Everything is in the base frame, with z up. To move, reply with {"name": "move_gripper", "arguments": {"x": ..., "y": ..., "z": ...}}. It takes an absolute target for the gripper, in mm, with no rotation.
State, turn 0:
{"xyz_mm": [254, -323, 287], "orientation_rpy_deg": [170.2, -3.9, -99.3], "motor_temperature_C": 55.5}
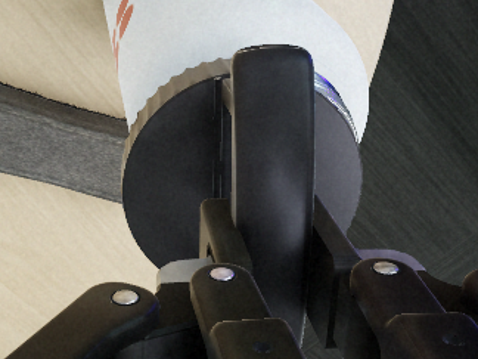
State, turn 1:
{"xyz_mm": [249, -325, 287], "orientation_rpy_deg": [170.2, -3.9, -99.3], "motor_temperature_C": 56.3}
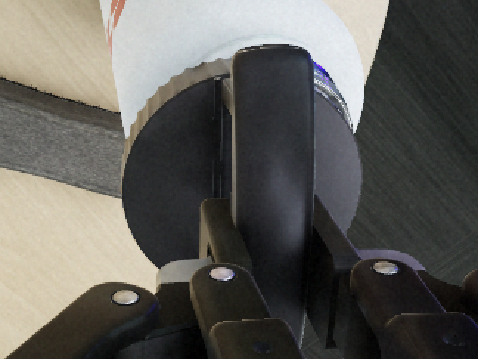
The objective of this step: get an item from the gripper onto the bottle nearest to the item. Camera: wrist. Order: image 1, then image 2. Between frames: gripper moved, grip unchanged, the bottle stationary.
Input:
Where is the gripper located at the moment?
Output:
[249, -325, 287]

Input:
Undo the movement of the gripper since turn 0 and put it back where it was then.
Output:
{"name": "move_gripper", "arguments": {"x": 254, "y": -323, "z": 287}}
